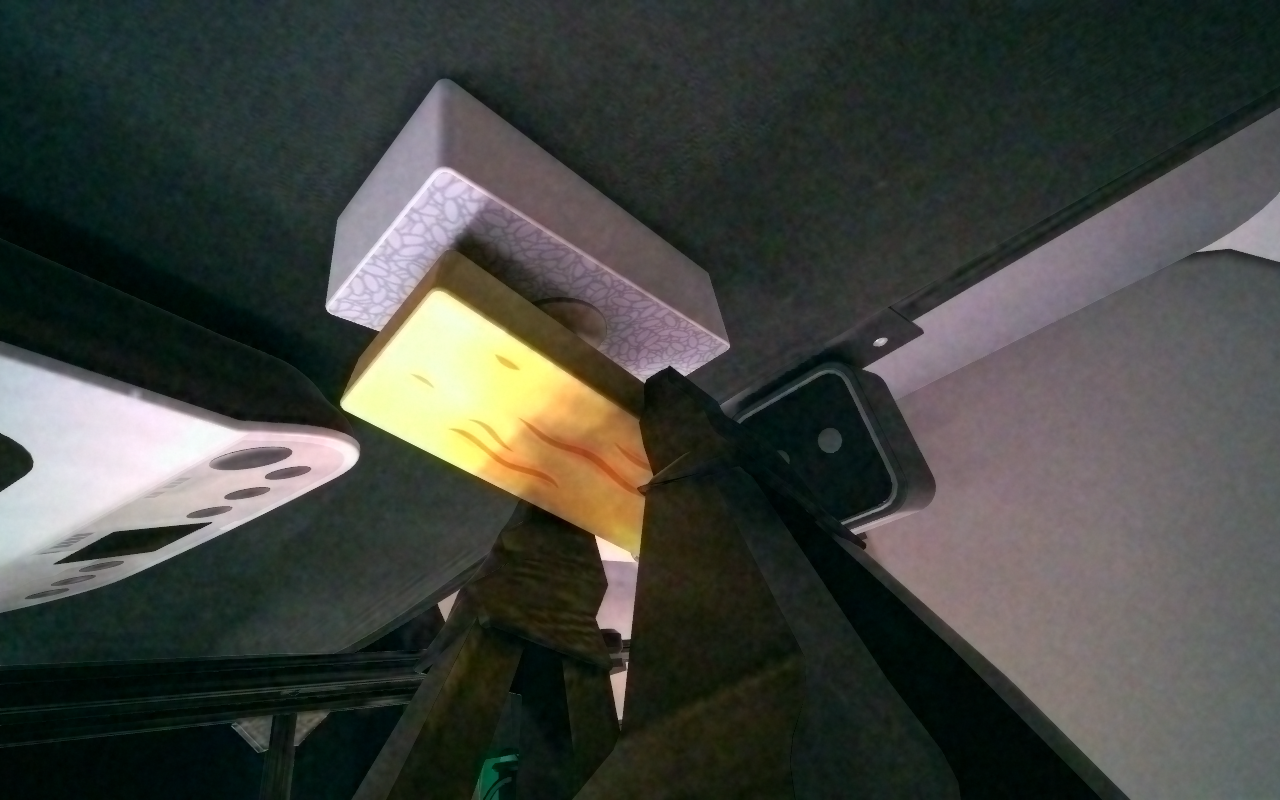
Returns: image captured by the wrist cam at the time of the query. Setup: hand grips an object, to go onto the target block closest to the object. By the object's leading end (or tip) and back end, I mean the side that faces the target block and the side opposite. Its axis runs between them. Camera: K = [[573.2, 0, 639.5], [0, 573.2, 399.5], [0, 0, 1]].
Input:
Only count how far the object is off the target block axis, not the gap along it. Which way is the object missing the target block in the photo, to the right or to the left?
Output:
It's missing it to the right.

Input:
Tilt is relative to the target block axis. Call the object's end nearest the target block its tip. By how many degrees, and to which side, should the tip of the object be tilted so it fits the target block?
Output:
5° to the left

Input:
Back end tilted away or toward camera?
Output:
toward
